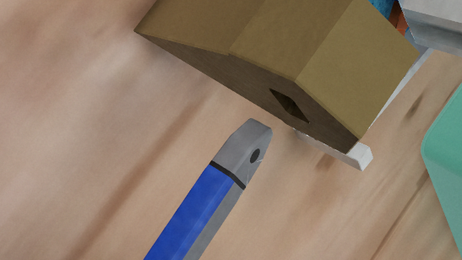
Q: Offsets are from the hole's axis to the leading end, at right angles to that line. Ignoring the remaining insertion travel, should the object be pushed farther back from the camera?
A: No.
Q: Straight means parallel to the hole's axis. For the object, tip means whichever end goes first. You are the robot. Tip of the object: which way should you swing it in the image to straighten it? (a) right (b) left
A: a
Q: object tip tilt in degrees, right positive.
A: -2
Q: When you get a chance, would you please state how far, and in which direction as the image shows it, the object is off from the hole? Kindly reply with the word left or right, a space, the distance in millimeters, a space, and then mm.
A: left 2.7 mm
